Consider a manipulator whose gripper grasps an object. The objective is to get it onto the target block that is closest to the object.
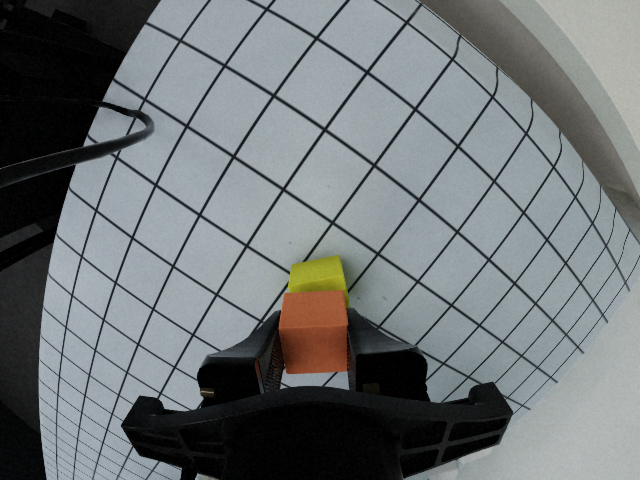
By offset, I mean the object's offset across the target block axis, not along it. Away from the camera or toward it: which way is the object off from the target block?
away
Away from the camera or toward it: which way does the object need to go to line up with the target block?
toward
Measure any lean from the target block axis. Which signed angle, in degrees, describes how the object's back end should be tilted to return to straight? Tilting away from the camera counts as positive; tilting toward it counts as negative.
-5°
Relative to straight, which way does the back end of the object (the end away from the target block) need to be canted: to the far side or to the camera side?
Camera side
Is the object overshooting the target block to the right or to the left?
left
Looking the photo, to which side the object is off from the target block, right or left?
Left
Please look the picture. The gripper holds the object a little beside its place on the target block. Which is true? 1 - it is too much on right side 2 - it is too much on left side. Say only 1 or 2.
2
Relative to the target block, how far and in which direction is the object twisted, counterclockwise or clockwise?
It's twisted 9° clockwise.
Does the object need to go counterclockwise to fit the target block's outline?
Yes
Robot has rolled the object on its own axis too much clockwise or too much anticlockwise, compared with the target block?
clockwise
